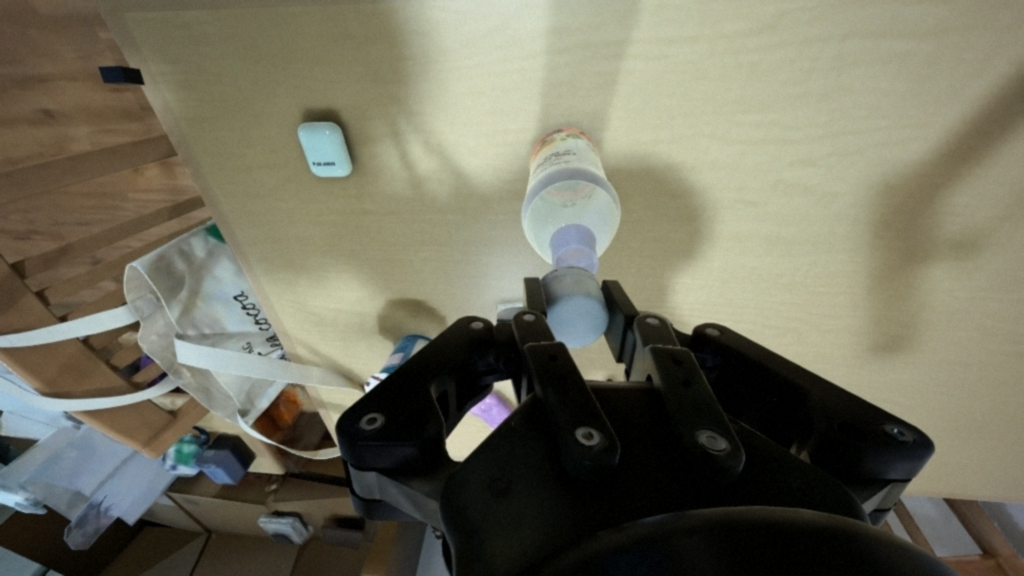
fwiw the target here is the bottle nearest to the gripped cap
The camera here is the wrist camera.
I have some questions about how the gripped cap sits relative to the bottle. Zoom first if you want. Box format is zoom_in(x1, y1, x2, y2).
zoom_in(500, 220, 650, 370)
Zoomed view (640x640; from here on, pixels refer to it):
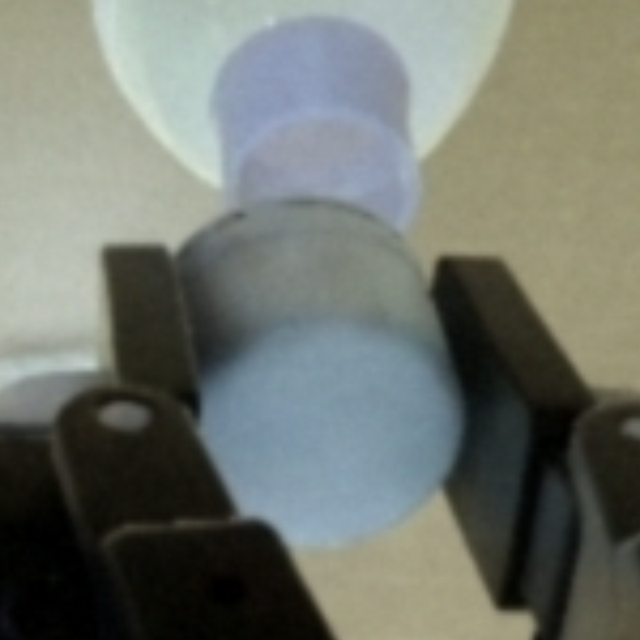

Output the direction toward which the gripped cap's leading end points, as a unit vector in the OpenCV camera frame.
[0.00, -0.50, 0.87]

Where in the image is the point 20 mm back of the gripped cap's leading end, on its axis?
(312, 413)

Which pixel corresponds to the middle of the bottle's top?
(321, 193)

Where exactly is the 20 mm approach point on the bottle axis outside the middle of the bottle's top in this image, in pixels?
(330, 282)

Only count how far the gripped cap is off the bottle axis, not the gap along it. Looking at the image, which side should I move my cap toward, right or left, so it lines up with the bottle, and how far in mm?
Right, 5.3 mm

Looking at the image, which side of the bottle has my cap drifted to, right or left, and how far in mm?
Left, 5.3 mm

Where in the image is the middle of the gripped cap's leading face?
(286, 313)

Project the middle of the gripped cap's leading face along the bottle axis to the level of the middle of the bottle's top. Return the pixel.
(279, 198)

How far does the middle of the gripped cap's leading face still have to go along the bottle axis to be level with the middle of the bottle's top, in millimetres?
25.2 mm

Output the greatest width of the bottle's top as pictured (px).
198 px

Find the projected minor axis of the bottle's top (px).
166 px

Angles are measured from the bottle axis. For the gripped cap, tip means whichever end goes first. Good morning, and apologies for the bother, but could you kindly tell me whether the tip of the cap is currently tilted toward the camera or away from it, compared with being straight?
Away

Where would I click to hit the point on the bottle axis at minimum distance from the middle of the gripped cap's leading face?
(333, 308)
